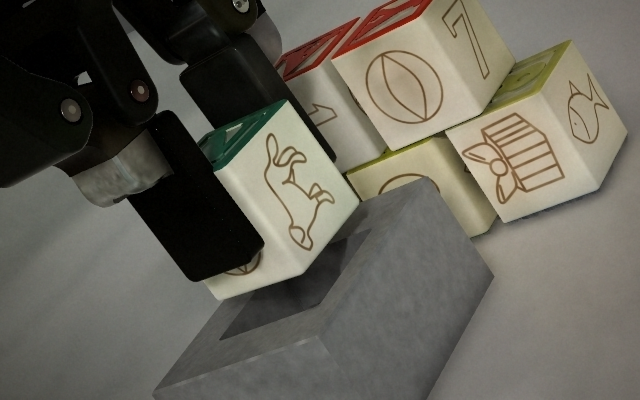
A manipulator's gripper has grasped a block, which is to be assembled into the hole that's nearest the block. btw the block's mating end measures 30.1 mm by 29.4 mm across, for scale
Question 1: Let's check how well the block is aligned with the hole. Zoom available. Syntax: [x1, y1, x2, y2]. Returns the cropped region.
[170, 30, 490, 350]
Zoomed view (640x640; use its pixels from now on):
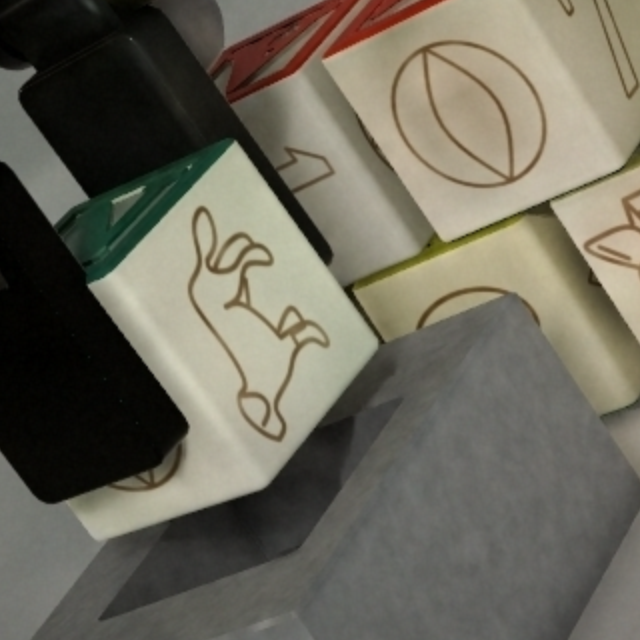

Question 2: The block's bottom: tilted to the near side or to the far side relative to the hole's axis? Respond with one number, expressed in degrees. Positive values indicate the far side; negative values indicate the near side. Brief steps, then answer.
If it were straight, the block would be seen about 74° from end-on
It's seen about 74° from end-on
Its upper end leans 74 - 74 = 0°
=> 0

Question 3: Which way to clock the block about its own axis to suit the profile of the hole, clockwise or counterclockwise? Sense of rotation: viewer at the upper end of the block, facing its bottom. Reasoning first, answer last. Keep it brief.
Across its bottom, its midline runs from (178, 520) to (298, 374)
Matched to the hole, that would run from (186, 517) to (290, 377)
So it's rolled about 5° clockwise
=> Counterclockwise

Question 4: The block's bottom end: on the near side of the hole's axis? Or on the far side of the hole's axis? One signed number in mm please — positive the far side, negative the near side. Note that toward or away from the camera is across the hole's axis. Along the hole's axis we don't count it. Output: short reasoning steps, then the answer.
Bottom at (240, 445), hole at (251, 508)
Gap along the axis ≈ 5.3 mm
Pushed straight in, it lands at (265, 480)
Its miss has a component of 14.4 px to the far side
Scale that way ≈ 2.55 px/mm
Offset = 14.4 / 2.55 = 5.6 mm
=> +5.6

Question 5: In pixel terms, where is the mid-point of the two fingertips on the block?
(196, 382)

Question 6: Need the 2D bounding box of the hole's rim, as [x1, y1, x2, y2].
[94, 393, 407, 624]

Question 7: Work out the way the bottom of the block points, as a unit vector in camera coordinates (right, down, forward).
[0.55, 0.79, 0.27]
